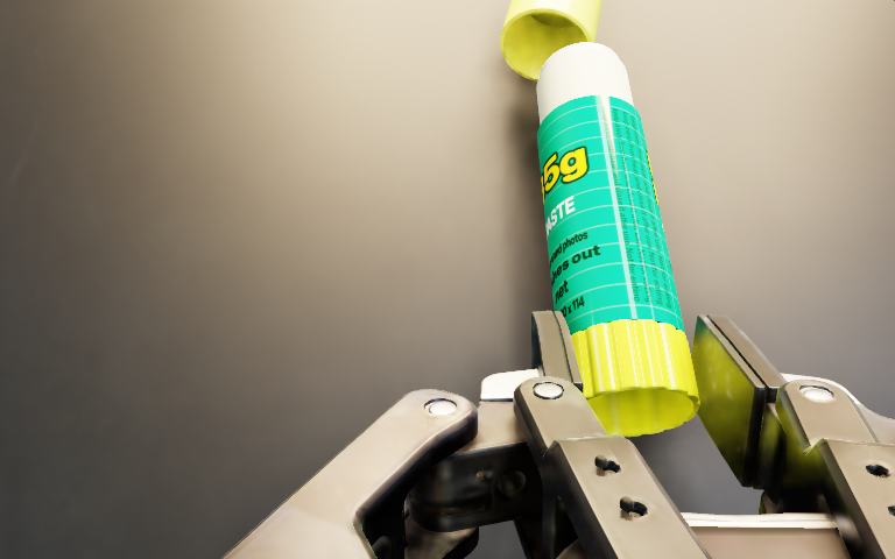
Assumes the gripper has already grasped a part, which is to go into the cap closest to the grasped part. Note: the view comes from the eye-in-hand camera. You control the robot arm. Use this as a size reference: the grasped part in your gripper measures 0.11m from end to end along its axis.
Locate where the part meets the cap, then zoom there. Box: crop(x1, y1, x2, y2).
crop(290, 0, 780, 490)
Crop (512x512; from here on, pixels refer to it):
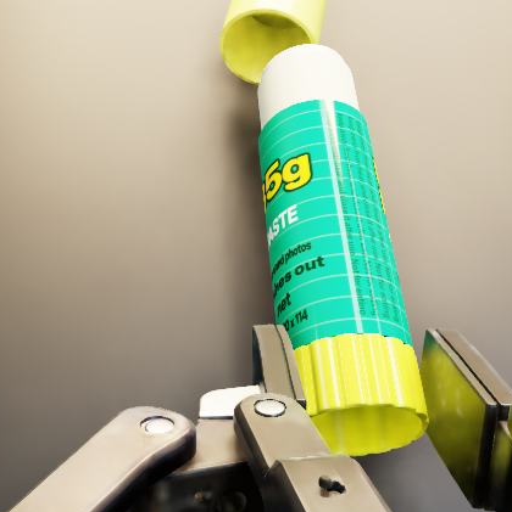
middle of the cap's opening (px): [267, 50]
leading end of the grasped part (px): [303, 77]
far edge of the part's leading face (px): [295, 108]
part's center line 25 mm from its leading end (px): [312, 140]
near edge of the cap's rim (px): [274, 13]
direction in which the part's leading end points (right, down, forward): [-0.01, -0.84, 0.54]
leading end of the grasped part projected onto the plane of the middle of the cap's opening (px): [310, 43]
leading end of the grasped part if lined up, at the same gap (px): [259, 82]

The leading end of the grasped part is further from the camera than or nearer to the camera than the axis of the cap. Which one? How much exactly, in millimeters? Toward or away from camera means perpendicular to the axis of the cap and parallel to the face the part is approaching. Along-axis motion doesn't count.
5.5 mm nearer

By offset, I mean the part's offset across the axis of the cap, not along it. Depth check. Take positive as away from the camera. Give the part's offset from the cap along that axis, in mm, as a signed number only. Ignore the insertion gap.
-5.5

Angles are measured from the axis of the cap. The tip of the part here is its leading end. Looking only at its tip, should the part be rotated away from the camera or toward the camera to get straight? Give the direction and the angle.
Toward the camera, 1.9°

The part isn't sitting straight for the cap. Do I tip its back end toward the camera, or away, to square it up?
Away

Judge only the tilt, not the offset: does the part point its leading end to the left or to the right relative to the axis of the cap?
left
